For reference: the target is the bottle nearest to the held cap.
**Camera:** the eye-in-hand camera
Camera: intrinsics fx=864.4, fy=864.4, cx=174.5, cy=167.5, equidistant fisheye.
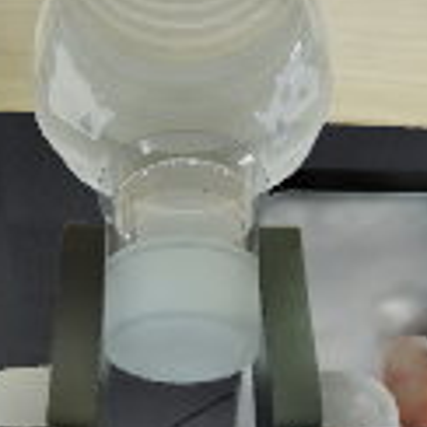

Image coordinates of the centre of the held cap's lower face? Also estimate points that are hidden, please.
[182, 285]
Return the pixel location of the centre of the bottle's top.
[184, 244]
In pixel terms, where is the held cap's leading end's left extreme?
[96, 285]
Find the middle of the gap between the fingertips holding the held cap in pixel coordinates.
[182, 259]
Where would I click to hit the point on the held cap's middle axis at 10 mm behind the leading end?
[183, 337]
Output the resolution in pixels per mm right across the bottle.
5.9
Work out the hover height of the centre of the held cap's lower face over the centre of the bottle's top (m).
0.0061
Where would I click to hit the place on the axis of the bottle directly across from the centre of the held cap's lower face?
[184, 271]
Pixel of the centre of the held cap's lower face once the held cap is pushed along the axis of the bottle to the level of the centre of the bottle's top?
[182, 257]
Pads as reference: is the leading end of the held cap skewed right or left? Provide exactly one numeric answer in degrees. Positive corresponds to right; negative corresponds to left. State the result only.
0.3
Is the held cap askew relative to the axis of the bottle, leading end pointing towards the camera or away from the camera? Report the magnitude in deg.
7.0° towards
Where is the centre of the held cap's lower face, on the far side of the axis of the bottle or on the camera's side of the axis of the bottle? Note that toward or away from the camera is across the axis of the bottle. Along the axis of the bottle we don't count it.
Far side
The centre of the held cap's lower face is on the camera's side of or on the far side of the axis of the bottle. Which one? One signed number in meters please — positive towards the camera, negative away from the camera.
-0.0035
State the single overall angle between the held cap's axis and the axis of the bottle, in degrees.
7.0
